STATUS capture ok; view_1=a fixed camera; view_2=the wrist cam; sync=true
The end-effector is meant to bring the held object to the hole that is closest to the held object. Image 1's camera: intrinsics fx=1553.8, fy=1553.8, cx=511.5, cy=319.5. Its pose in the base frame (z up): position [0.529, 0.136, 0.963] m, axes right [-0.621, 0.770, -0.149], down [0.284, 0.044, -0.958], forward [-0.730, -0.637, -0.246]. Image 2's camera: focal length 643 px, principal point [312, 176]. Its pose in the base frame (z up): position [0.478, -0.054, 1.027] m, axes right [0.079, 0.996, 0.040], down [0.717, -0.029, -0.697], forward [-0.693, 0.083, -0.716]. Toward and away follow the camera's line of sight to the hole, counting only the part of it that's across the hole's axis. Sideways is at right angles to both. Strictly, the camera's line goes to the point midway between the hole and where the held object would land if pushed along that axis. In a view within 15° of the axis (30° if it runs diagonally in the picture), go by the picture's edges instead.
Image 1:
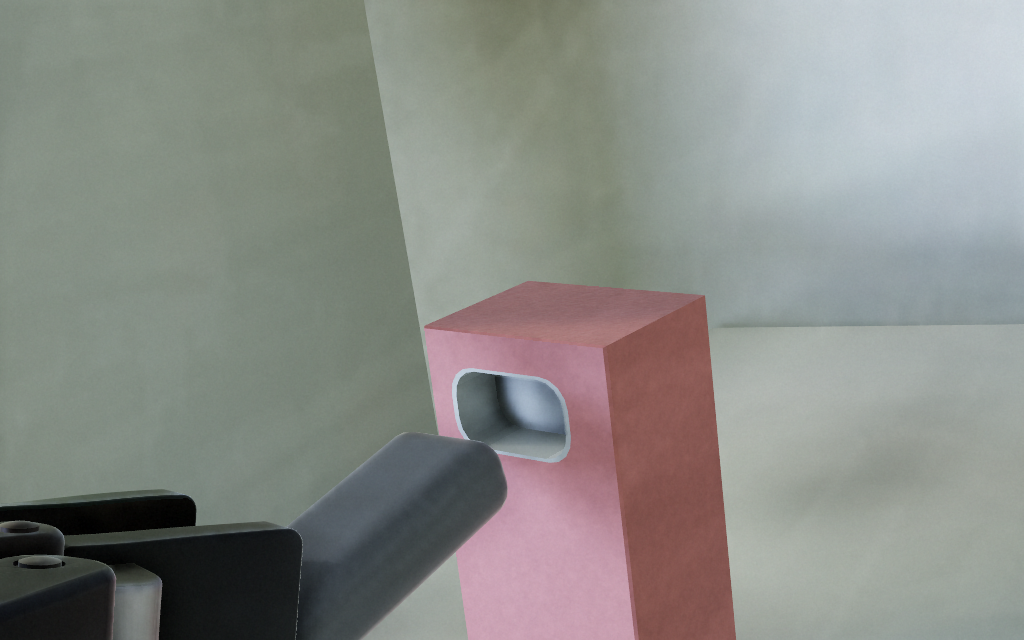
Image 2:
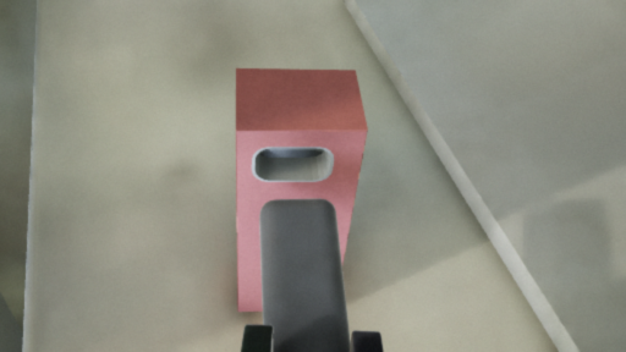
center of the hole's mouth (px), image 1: [509, 414]
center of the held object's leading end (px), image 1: [462, 459]
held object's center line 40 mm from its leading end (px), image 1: [309, 593]
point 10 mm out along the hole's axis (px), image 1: [474, 433]
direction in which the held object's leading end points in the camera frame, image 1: [0.58, -0.46, 0.67]
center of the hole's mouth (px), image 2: [292, 164]
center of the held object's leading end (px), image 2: [296, 204]
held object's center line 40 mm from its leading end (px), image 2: [305, 325]
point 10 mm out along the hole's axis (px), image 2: [294, 186]
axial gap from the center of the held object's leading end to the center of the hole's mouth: 14.7 mm
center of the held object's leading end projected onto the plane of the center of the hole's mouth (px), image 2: [294, 171]
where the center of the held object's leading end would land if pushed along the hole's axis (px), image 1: [514, 431]
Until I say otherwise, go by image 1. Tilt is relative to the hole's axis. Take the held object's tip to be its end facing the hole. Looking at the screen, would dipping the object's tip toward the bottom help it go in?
Yes
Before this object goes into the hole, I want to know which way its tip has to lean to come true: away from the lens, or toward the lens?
Away from the lens
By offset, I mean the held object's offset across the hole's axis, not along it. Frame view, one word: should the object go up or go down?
up
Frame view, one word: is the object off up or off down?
down
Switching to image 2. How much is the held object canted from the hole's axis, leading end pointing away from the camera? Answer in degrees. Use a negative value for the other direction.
-11.1
